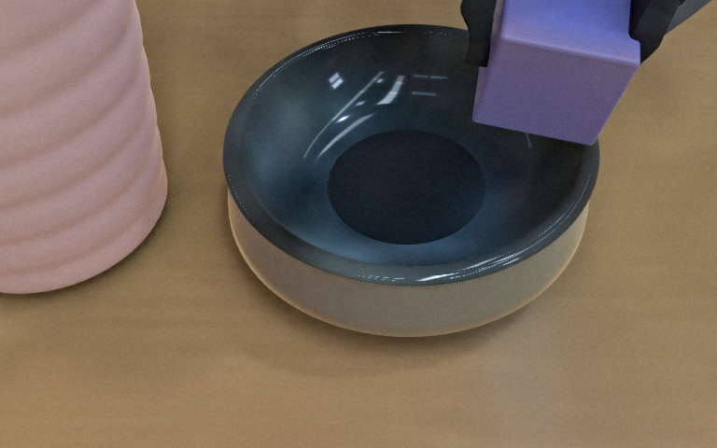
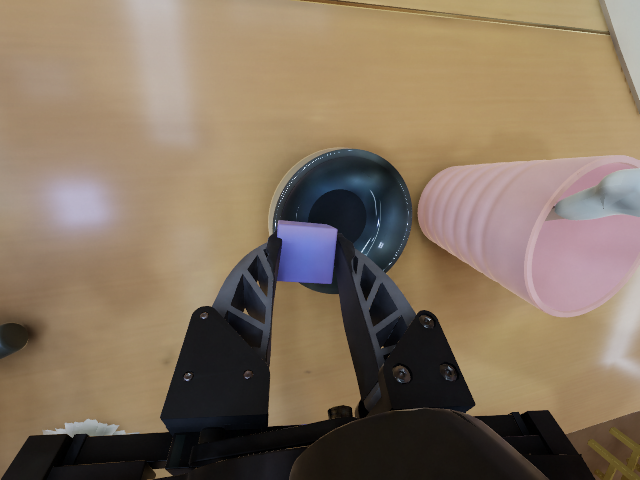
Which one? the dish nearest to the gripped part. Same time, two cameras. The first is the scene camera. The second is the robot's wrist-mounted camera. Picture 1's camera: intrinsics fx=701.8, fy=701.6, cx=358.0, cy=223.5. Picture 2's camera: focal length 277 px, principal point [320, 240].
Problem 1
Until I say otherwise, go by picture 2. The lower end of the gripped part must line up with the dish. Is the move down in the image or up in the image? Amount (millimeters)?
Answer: Up, 8.2 mm
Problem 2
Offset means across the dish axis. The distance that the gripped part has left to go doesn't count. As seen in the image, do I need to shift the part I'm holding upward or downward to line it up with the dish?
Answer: upward
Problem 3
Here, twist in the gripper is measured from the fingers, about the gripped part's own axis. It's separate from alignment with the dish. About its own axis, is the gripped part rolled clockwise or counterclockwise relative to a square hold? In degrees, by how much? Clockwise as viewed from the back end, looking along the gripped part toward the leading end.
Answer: Clockwise, 2°
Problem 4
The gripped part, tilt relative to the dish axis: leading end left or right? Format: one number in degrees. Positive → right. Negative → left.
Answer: 5
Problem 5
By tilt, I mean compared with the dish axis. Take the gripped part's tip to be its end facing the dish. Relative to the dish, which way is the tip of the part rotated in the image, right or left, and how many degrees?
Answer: Right, 5 degrees
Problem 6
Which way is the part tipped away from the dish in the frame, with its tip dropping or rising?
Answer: dropping
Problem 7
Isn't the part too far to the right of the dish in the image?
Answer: No
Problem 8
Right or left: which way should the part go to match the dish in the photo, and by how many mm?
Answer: Right, 31.4 mm
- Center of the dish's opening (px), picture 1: [408, 130]
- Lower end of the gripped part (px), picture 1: [535, 92]
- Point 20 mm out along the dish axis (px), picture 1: [412, 65]
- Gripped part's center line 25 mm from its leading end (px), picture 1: [568, 15]
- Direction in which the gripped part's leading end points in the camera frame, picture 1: [-0.08, 0.52, 0.85]
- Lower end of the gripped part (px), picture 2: [301, 246]
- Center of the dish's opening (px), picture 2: [347, 226]
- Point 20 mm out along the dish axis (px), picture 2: [359, 235]
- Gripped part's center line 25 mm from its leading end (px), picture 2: [305, 253]
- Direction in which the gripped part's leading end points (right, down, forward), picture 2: [-0.15, -0.13, 0.98]
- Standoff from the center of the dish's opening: 6.9 mm
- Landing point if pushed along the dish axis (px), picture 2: [299, 242]
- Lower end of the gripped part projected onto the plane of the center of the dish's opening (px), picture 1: [530, 113]
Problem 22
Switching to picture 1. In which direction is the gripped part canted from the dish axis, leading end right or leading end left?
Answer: Left
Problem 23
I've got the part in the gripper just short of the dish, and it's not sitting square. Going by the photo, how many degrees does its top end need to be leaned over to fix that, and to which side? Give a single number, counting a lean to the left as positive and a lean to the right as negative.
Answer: 7°
